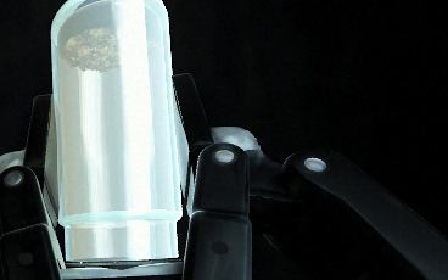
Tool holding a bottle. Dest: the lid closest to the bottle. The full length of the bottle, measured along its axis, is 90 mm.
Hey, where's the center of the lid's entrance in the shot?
[126, 261]
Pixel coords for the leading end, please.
[120, 258]
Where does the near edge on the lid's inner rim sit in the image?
[126, 262]
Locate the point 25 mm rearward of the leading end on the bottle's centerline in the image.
[116, 188]
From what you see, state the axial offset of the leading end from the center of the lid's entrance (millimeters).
1.1
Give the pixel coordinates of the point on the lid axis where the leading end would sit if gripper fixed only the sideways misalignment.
[126, 258]
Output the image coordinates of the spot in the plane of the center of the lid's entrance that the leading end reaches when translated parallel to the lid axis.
[120, 261]
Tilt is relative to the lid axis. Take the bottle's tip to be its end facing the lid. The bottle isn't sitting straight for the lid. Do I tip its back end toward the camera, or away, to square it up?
Away
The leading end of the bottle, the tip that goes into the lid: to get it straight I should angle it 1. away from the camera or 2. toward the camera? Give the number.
2
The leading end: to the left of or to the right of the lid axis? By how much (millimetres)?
1.9 mm left
